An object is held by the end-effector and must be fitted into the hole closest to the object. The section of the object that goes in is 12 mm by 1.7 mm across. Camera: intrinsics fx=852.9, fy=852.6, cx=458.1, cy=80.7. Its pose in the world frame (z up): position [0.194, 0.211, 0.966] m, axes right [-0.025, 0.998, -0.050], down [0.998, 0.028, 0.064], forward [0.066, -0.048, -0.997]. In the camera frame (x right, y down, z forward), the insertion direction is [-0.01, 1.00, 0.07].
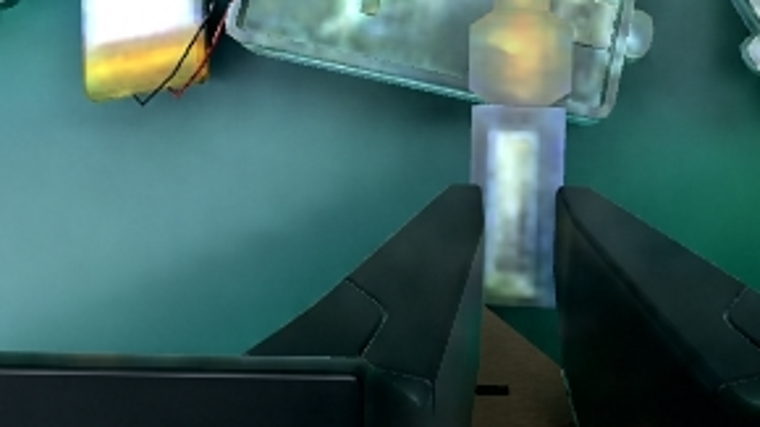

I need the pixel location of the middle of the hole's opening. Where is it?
(457, 389)
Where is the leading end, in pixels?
(513, 305)
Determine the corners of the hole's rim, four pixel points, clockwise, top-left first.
(406, 384), (508, 386), (509, 395), (404, 393)
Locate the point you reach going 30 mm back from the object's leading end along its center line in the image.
(518, 72)
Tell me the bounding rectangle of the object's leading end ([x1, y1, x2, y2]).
[467, 301, 560, 309]
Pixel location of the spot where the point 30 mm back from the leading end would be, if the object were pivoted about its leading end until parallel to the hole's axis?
(517, 72)
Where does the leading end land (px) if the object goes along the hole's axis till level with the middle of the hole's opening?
(512, 373)
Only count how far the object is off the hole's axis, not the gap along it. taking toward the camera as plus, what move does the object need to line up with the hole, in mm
+5.3 mm
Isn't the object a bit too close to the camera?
No
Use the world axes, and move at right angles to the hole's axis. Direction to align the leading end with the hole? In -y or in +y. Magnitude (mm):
-y, 6.9 mm
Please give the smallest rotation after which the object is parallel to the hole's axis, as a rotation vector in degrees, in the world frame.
[0, 2, 0]
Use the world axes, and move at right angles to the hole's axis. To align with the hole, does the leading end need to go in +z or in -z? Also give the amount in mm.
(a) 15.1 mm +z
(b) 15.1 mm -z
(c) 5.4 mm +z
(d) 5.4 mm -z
c
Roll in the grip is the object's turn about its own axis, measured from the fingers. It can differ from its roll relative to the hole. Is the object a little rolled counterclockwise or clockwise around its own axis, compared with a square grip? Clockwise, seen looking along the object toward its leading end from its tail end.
clockwise
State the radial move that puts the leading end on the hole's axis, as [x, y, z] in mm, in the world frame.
[0.1, -6.9, 5.4]
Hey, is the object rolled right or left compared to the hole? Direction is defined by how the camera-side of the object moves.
left
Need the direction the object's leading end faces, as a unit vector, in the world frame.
[1.00, 0.01, 0.04]
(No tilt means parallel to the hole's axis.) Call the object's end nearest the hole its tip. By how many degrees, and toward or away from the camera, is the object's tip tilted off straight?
2 degrees, toward the camera.
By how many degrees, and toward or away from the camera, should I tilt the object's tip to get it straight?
2 degrees, away from the camera.
